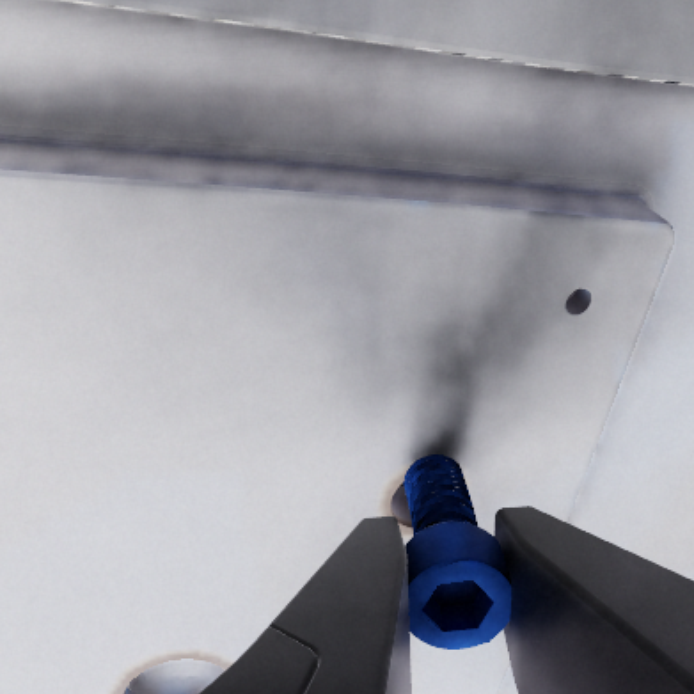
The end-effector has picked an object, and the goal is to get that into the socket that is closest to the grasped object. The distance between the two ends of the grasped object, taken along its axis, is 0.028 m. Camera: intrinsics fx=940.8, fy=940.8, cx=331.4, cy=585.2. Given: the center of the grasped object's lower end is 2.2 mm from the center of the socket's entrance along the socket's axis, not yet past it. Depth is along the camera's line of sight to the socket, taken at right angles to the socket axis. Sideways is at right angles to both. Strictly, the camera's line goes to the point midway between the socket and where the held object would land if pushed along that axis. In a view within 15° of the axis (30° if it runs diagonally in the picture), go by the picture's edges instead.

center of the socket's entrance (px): (422, 500)
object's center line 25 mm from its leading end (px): (455, 589)
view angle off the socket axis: 41.1°
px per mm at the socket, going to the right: 7.3
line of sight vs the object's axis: 30.1°
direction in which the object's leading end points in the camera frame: [-0.01, -0.59, 0.81]
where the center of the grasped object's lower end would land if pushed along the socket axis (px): (428, 469)
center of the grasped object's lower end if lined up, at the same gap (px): (427, 510)
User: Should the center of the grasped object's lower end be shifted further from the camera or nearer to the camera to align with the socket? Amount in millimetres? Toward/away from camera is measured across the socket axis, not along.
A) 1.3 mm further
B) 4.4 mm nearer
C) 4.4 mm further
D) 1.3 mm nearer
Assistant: C
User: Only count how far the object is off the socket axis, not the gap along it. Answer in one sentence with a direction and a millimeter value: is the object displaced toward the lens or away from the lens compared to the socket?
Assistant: It is displaced 4.4 mm toward the lens.
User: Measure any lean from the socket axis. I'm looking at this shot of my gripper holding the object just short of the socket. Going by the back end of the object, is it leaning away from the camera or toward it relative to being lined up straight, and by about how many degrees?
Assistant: Toward the camera, 11.1°
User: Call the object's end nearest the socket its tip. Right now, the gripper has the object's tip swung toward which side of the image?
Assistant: Right
